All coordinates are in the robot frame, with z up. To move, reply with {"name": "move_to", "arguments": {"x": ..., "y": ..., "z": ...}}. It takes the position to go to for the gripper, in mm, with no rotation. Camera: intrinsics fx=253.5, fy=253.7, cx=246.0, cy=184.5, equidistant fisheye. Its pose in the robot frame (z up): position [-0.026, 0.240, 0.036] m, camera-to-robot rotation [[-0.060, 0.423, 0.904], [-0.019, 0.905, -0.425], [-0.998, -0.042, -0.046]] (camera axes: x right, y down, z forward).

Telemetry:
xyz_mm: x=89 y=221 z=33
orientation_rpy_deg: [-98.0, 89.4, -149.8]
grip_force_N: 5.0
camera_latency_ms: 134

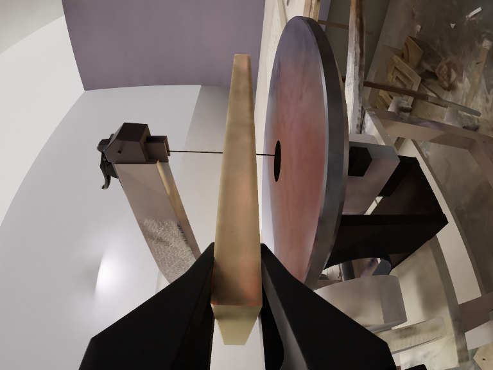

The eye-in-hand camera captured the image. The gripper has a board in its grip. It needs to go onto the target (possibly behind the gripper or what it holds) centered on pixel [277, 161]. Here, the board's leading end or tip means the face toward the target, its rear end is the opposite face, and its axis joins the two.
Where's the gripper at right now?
x=89 y=221 z=33
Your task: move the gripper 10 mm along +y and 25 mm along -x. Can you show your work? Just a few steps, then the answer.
Now at x=89 y=221 z=33
Move by x=-25 y=10 z=0
x: 89 - 25 = 64
y: 221 + 10 = 231
z: 33 + 0 = 33
Answer: {"name": "move_to", "arguments": {"x": 64, "y": 231, "z": 33}}
